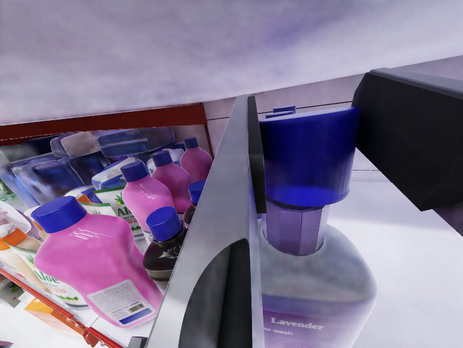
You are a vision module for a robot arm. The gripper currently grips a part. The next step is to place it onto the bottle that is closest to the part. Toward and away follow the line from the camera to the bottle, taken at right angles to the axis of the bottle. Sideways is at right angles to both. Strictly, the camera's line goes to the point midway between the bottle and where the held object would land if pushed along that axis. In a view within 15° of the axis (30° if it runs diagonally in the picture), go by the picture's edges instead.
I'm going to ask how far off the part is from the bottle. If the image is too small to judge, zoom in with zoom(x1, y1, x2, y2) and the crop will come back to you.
zoom(190, 60, 370, 240)
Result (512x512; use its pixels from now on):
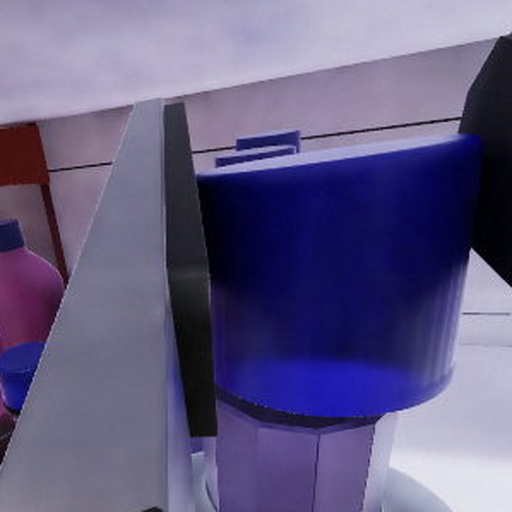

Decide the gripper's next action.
Tilt the part's rear end 2° right and 4° closer to the camera, pivoting on its bottom. Shift the part 3.5 mm left and 1.8 mm closer to the camera. Then push it straight on.

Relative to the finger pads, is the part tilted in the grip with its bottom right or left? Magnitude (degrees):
0°
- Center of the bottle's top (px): (290, 372)
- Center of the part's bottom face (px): (313, 353)
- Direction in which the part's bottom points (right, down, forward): [0.15, 0.92, 0.35]
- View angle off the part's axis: 64°
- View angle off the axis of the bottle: 57°
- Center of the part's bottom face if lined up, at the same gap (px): (291, 357)
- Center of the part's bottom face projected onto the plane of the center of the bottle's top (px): (312, 368)
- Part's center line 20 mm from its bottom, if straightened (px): (320, 244)
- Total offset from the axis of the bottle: 3.9 mm
